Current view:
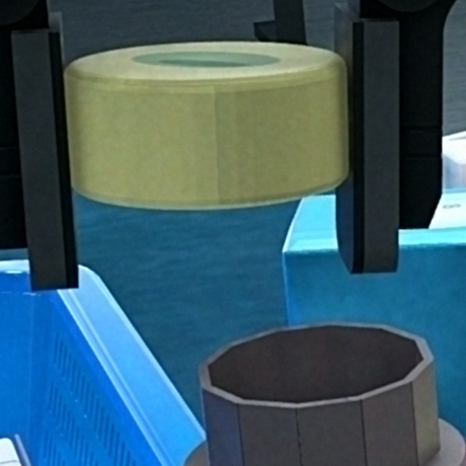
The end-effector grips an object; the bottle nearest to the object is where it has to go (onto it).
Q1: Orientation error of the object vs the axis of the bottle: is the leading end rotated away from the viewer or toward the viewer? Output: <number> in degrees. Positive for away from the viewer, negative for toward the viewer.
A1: -4
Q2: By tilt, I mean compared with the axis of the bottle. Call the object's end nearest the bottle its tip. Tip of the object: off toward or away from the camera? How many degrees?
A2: Toward, 4°
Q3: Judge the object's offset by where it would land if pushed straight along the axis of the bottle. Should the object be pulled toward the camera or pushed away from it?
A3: pulled
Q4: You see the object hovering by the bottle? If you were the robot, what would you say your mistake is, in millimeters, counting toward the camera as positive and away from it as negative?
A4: -8.9 mm
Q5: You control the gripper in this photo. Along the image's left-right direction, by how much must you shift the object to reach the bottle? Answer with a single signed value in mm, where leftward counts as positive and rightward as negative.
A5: -12.4 mm
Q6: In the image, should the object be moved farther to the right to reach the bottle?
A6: Yes
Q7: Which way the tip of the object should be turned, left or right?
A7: It should be turned to the right.
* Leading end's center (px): [210, 182]
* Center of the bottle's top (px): [314, 362]
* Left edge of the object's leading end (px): [70, 187]
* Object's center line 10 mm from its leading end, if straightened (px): [203, 115]
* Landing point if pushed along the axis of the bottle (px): [228, 350]
